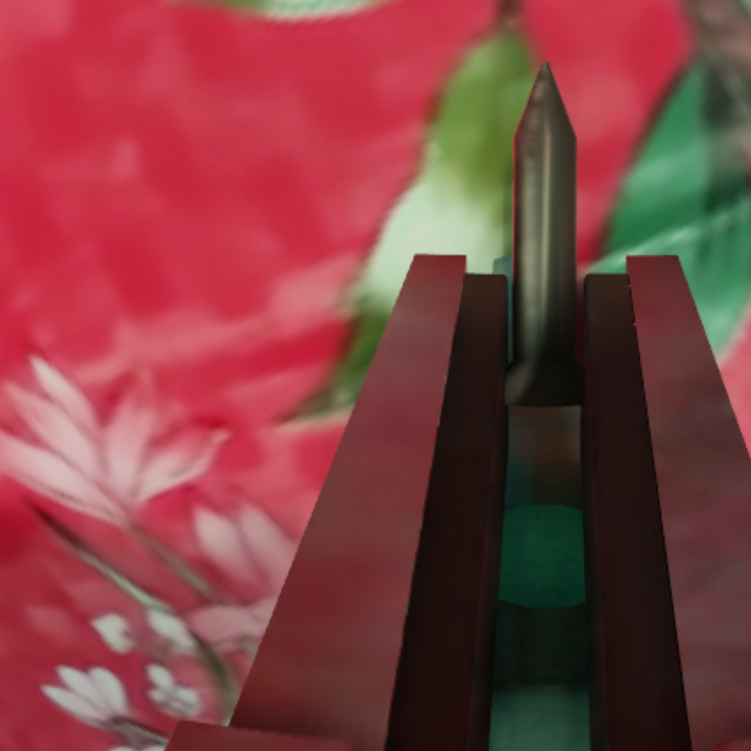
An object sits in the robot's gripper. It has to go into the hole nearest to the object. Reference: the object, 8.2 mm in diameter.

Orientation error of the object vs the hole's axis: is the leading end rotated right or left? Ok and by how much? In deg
right, 1°

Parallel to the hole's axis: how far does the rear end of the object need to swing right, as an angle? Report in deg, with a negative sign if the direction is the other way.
1

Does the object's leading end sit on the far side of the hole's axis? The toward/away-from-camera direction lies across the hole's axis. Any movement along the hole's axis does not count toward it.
yes

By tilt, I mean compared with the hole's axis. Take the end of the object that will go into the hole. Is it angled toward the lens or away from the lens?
Toward the lens

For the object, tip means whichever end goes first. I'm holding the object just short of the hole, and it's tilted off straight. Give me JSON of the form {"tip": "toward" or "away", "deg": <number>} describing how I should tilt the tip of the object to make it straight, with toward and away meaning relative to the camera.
{"tip": "away", "deg": 21}

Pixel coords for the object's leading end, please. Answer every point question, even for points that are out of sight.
(544, 397)

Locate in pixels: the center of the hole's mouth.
(545, 553)

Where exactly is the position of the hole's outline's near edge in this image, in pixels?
(544, 608)

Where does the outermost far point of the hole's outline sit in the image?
(545, 504)

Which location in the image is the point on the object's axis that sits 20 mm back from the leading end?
(544, 119)

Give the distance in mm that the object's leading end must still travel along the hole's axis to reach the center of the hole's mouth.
6.9 mm

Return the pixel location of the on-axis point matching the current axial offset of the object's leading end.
(546, 469)

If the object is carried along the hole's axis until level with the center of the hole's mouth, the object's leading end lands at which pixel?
(543, 477)
